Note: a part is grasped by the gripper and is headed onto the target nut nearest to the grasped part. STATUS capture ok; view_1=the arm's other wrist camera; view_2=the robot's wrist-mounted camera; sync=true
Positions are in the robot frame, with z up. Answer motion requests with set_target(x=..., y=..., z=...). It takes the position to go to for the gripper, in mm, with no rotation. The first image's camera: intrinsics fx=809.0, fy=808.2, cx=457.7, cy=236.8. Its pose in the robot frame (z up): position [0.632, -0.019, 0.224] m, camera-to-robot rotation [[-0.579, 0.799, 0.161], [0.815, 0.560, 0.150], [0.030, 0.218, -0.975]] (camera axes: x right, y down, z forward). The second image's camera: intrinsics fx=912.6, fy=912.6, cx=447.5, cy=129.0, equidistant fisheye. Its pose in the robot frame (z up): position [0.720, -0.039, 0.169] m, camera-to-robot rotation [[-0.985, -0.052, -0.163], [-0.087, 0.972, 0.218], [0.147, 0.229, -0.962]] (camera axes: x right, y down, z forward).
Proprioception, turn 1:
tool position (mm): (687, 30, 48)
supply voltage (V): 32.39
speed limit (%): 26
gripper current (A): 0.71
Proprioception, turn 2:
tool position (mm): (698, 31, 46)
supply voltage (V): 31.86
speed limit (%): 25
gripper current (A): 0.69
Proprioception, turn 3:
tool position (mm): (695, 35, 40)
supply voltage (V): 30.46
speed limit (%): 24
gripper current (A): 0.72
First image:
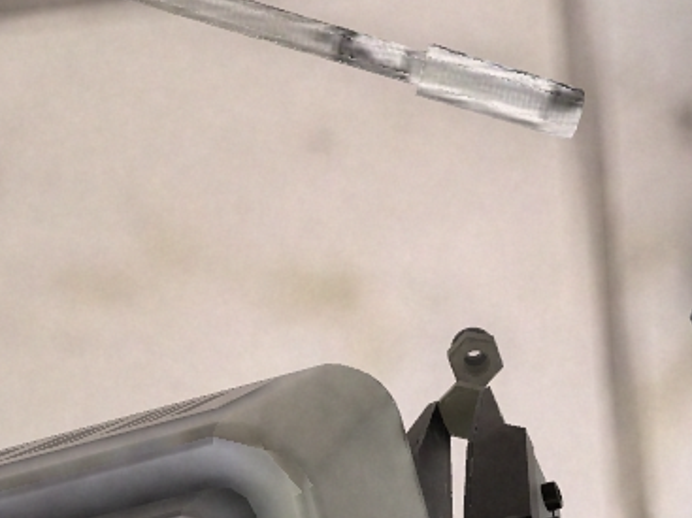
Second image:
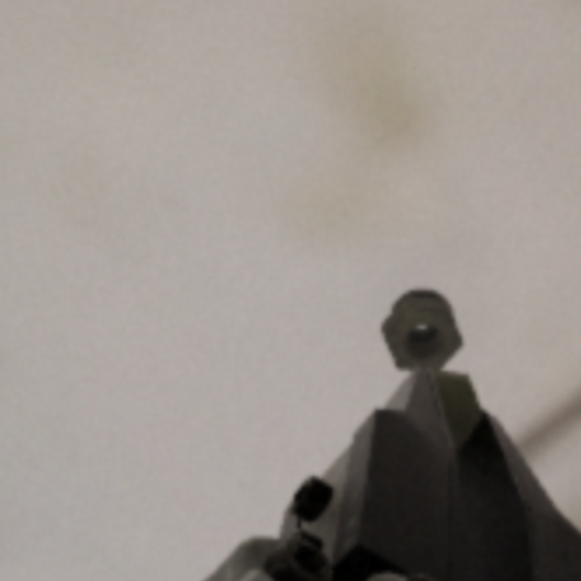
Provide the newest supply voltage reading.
30.46 V
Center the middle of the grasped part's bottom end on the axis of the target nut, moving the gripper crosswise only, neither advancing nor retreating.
set_target(x=693, y=38, z=40)
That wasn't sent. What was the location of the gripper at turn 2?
(698, 31, 46)
